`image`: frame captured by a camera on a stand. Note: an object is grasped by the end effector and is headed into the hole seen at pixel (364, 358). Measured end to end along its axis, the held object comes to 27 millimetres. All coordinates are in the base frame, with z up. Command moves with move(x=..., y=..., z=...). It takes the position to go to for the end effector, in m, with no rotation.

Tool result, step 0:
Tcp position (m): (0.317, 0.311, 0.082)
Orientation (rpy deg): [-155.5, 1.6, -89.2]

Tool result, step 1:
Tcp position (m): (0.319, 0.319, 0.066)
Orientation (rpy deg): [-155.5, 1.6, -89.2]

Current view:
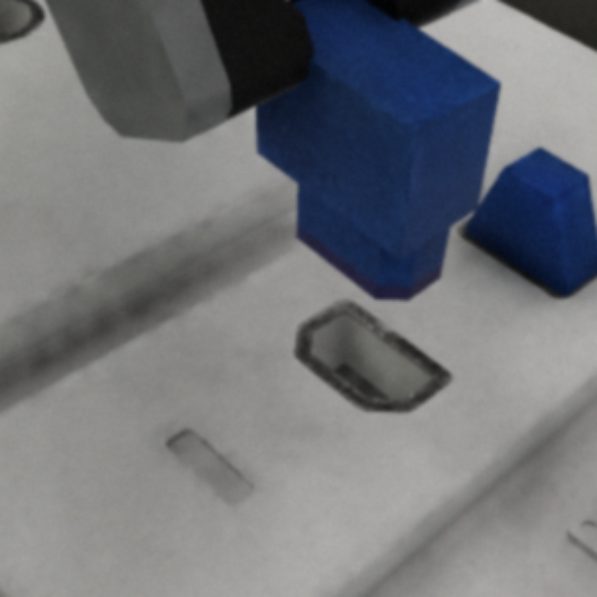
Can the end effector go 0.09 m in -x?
move(x=0.229, y=0.319, z=0.066)

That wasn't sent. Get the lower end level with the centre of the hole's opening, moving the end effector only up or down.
move(x=0.319, y=0.319, z=0.035)
